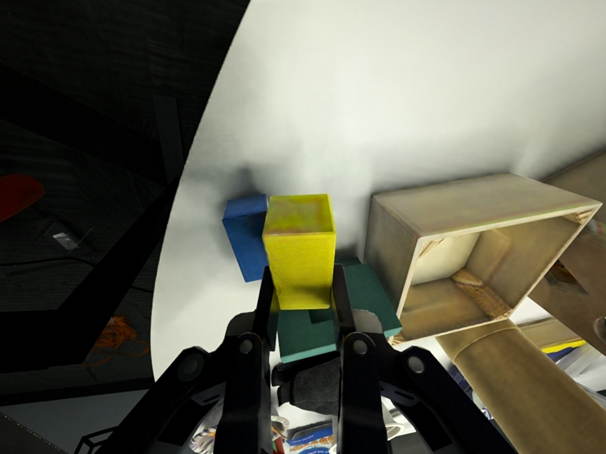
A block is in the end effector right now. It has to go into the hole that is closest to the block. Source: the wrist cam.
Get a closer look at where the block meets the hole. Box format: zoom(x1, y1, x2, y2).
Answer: zoom(200, 190, 440, 430)
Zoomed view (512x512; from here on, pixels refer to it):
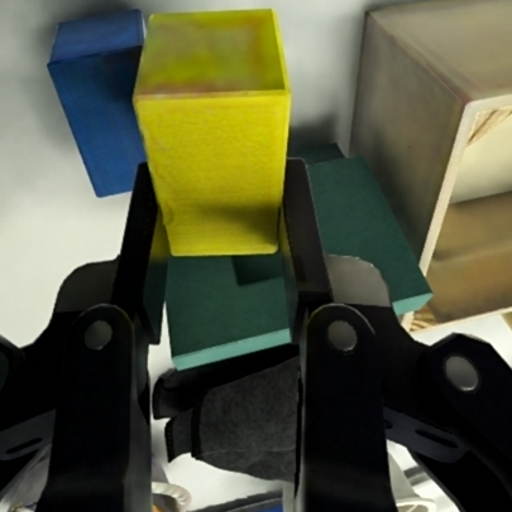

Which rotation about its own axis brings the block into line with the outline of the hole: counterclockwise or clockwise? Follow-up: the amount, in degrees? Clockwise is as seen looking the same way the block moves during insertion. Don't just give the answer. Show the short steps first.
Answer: Across its leading end, its midline runs from (173, 211) to (272, 208)
Matched to the hole, that would run from (174, 220) to (270, 200)
So it's rolled about 11° clockwise
Final answer: 11° counterclockwise

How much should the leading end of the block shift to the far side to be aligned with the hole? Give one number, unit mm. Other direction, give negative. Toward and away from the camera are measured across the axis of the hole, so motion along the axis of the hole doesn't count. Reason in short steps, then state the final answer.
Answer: Leading end at (223, 210), hole at (269, 235)
Gap along the axis ≈ 35.5 mm
Pushed straight in, it lands at (227, 256)
Its miss has a component of 22.2 px to the near side
Scale that way ≈ 2.81 px/mm
Offset = 22.2 / 2.81 = 7.9 mm
Final answer: +7.9

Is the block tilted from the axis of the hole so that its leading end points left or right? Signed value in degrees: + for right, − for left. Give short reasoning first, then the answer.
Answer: Leading end at (223, 210)
50 mm back along its center line: (212, 82)
If it were straight, that would be at (211, 99)
The difference has a component of 0.4 px left
At about 4.76 px/mm, that's 0.4 / 4.76 = 0.1 mm
Its back end leans asin(0.1 / 50) = 0° that way
Final answer: 0

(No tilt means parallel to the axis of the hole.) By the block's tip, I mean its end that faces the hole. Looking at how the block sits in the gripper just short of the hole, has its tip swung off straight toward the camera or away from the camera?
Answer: Its tip has swung 6° toward the camera.

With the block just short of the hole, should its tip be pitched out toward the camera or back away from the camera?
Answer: Back away from the camera

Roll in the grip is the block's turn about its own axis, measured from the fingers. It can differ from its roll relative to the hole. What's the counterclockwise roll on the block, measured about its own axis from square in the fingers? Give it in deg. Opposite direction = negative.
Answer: +1

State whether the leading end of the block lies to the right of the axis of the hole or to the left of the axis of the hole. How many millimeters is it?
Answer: 14.7 mm left

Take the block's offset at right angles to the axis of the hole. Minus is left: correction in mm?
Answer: 14.7 mm
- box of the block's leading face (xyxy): [170, 169, 277, 257]
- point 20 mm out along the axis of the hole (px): (271, 209)
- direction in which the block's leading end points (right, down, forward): [0.05, 0.74, 0.67]
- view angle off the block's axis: 32°
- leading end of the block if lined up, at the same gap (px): (273, 185)
